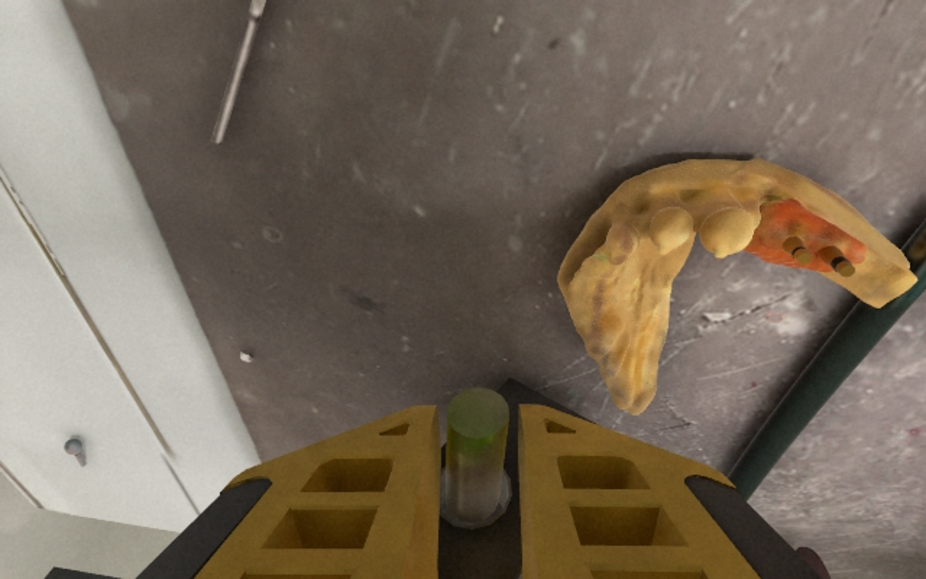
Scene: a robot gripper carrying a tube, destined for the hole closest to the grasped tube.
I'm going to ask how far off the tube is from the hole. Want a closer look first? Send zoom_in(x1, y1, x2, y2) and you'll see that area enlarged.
zoom_in(370, 349, 600, 579)
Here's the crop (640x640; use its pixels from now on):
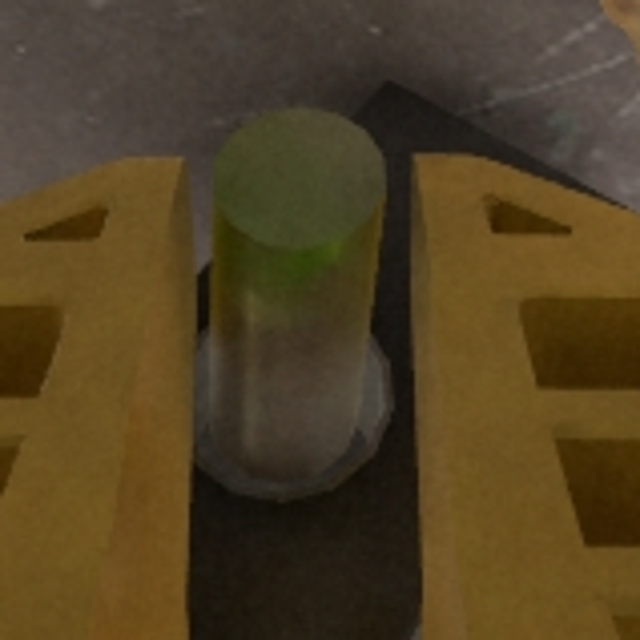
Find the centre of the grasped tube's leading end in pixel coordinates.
(284, 409)
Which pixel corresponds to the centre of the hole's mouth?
(283, 391)
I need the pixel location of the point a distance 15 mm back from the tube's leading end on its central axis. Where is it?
(290, 286)
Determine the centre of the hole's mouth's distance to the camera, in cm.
11.8 cm
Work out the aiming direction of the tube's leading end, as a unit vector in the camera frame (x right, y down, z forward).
[-0.02, 0.82, 0.58]
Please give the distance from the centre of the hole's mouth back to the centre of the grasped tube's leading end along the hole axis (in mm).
3
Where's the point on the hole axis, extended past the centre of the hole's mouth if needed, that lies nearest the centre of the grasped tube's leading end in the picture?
(284, 370)
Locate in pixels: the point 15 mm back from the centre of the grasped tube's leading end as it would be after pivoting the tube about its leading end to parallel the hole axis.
(288, 286)
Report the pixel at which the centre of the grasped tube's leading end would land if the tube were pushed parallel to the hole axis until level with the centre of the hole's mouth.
(283, 430)
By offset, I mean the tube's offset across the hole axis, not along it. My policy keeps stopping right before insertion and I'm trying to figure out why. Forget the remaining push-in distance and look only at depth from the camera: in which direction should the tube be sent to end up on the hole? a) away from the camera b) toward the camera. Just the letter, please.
a
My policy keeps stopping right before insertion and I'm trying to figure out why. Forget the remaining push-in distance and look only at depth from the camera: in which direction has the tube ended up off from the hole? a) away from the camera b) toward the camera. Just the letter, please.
b
